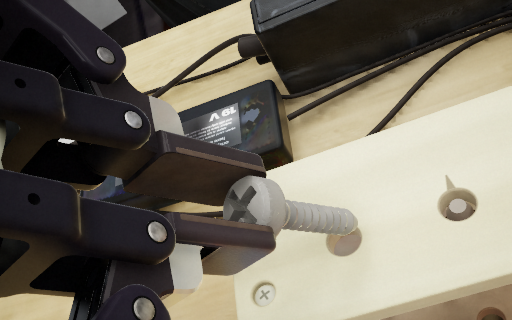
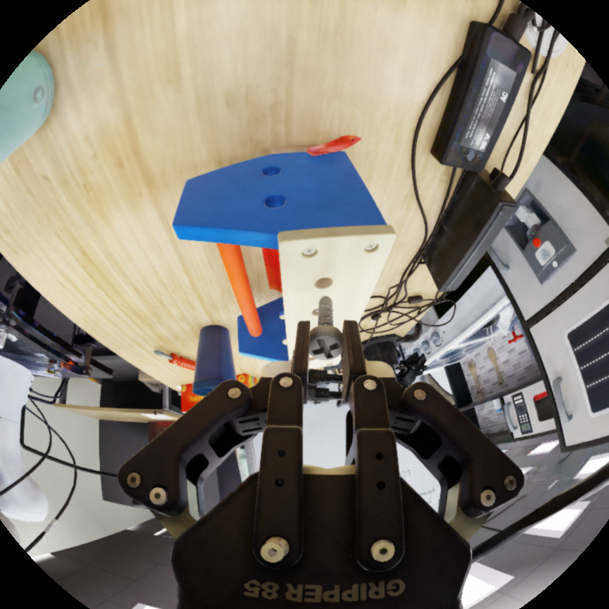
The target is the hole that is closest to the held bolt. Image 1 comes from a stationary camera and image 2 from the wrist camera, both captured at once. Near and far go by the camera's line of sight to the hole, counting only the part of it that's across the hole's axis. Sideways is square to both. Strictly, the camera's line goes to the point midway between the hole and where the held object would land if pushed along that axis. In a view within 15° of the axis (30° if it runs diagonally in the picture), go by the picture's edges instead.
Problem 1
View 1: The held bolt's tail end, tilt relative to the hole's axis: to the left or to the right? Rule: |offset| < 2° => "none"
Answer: left

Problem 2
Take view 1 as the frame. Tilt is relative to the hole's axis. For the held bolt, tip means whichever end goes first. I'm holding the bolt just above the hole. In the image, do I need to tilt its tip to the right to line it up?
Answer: No

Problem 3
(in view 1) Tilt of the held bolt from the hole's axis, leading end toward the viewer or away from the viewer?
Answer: away

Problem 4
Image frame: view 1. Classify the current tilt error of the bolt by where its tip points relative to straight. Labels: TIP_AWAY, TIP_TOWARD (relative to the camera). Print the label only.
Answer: TIP_AWAY
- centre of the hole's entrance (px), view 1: [343, 239]
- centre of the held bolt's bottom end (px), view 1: [351, 223]
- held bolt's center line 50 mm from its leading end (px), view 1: [241, 208]
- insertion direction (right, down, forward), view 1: [0.39, 0.54, 0.75]
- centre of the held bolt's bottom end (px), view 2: [325, 299]
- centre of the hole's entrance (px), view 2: [323, 283]
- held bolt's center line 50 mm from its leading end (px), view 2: [325, 349]
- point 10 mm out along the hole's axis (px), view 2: [326, 295]
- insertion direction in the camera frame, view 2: [-0.15, -0.85, 0.50]
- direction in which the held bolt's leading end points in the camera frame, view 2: [0.07, -0.53, 0.84]
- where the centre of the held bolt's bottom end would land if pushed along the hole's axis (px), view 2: [323, 288]
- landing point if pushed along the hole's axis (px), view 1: [358, 235]
